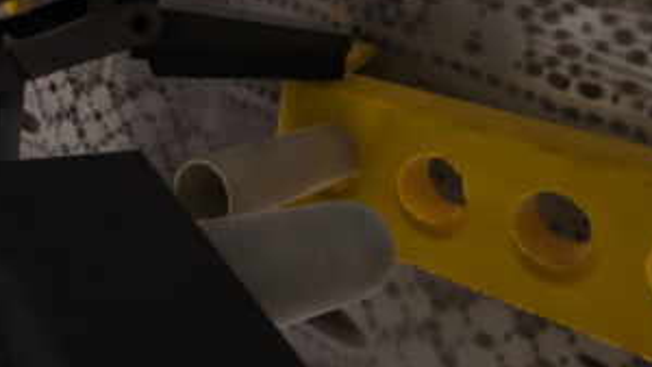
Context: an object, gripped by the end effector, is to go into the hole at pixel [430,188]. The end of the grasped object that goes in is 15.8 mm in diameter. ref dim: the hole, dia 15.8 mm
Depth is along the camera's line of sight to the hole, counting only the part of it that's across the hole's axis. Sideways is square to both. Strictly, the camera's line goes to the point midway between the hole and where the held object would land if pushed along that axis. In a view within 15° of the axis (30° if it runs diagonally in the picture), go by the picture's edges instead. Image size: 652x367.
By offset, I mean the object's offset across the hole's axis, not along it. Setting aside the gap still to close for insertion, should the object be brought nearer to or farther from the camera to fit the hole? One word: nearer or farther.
farther
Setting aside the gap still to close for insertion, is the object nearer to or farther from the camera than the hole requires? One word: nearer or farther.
nearer
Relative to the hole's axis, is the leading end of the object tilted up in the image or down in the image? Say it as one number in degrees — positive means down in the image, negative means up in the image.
9
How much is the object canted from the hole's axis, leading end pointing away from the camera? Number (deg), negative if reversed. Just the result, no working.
-4
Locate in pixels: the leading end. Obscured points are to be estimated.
(367, 245)
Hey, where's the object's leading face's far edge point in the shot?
(339, 260)
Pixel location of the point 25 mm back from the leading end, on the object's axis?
(266, 268)
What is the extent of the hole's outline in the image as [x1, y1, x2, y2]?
[399, 155, 463, 222]
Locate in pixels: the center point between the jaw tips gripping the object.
(4, 298)
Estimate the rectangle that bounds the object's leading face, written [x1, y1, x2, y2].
[335, 204, 401, 285]
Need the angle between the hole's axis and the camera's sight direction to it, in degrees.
27 degrees
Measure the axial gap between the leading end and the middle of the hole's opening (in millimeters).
60.6 mm
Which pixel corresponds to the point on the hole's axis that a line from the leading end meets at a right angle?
(295, 260)
